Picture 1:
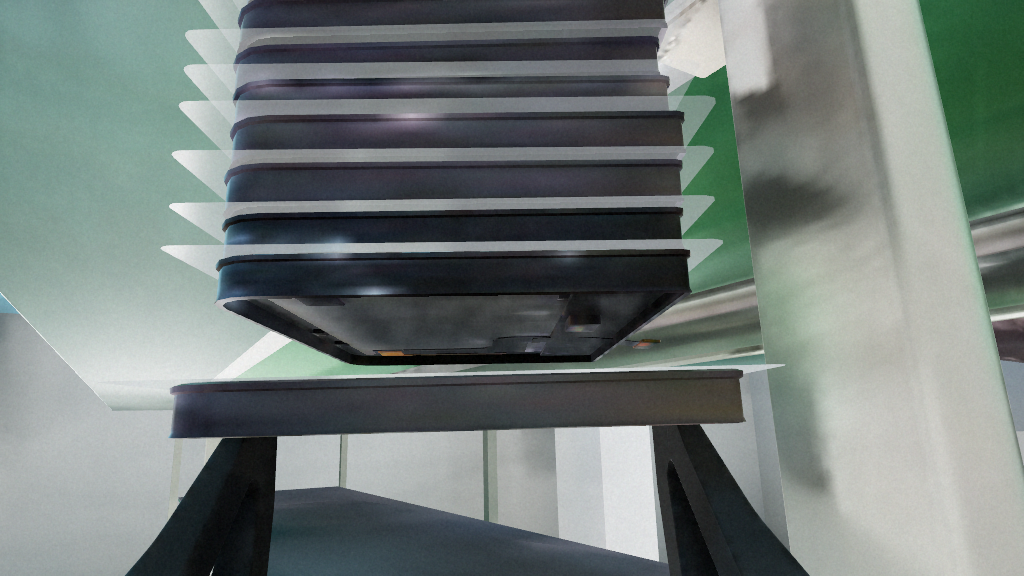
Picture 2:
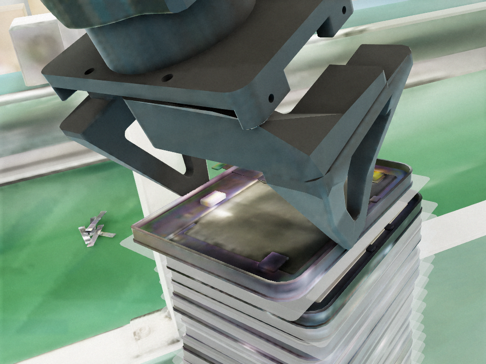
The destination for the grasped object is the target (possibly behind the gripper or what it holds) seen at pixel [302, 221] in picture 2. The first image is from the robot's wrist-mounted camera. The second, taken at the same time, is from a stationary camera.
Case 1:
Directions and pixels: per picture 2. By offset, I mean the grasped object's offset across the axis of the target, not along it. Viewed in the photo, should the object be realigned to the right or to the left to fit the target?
Right
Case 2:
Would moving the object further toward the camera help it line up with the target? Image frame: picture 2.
No
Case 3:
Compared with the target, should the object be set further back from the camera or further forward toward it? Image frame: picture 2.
Further back
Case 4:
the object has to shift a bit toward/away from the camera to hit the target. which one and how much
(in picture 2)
away, 11.3 mm
